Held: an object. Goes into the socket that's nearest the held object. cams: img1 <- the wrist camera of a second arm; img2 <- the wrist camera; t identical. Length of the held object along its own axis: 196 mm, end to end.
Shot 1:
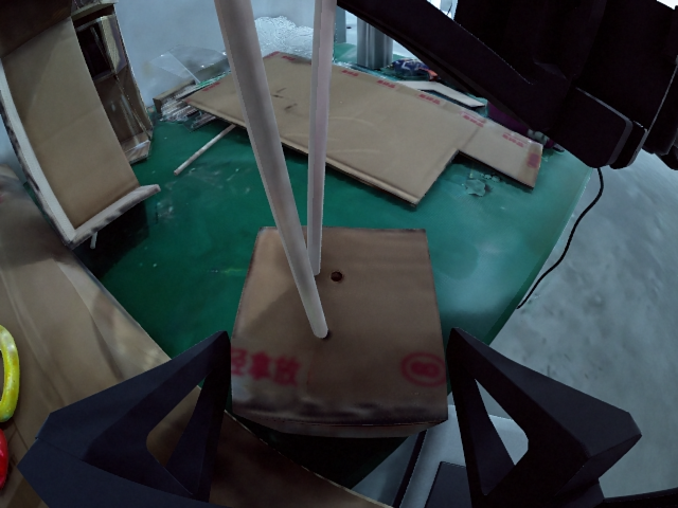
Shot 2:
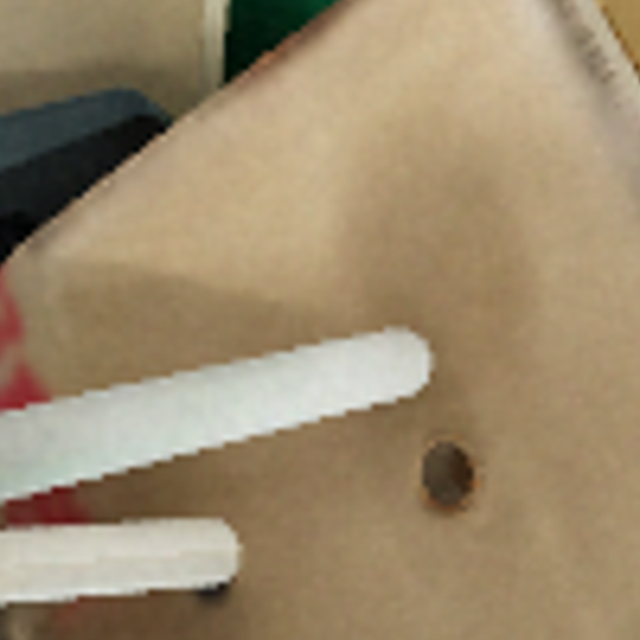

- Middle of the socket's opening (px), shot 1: (336,276)
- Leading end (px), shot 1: (313,271)
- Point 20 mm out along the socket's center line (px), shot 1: (334,240)
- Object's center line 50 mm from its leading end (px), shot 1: (317,150)
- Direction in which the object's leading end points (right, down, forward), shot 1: [-0.08, 0.67, 0.74]
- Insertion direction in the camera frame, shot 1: [0.02, 0.63, 0.77]
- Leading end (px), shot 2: (406,360)
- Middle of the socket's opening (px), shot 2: (447,473)
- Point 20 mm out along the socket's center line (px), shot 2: (280,502)
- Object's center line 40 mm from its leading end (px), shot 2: (78,438)
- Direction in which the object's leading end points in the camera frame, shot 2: [0.47, -0.14, 0.87]
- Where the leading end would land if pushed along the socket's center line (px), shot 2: (411,360)
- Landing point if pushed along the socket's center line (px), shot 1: (313,272)

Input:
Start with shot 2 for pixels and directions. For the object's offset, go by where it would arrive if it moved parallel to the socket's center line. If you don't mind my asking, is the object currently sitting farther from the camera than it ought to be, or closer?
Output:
farther

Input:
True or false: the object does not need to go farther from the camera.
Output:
True

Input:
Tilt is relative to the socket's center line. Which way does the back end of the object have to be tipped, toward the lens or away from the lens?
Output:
Away from the lens

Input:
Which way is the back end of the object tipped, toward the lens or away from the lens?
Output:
Toward the lens

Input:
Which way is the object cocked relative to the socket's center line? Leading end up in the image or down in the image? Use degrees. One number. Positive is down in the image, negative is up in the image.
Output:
-4

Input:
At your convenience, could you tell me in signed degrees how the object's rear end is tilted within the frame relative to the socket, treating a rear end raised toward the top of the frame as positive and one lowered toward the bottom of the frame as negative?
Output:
-4°

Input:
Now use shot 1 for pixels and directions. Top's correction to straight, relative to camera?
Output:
2° toward the camera.

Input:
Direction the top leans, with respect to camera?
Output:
Away from the camera.
